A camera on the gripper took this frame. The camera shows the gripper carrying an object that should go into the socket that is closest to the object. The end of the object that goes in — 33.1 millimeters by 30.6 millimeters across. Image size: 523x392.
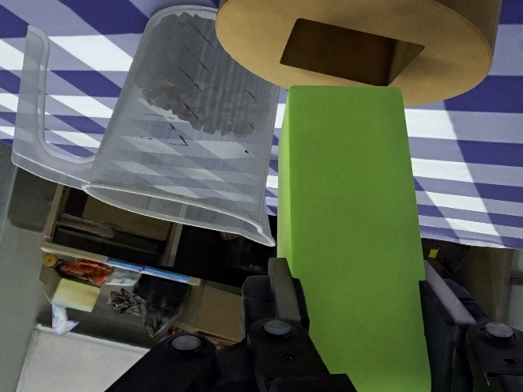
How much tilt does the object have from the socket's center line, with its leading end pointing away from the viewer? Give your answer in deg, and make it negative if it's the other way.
13

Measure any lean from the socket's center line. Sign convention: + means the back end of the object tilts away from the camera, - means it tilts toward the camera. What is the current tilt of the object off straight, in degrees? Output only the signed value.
-13

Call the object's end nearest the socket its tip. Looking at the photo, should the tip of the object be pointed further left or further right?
It should be pointed further right.

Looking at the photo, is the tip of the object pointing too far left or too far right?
It's pointing too far left.

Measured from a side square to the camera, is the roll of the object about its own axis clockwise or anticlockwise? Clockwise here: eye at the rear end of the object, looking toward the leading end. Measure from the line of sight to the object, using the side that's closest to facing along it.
clockwise

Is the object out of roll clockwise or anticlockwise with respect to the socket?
anticlockwise

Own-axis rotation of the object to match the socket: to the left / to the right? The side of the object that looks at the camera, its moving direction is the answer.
right

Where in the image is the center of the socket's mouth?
(346, 55)

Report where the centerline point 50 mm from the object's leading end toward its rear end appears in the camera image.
(346, 268)

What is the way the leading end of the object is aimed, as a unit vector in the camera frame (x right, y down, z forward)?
[0.02, -0.91, 0.42]

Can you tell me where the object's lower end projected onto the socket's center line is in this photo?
(335, 109)

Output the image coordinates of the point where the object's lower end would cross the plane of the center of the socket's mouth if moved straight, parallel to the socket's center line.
(346, 56)
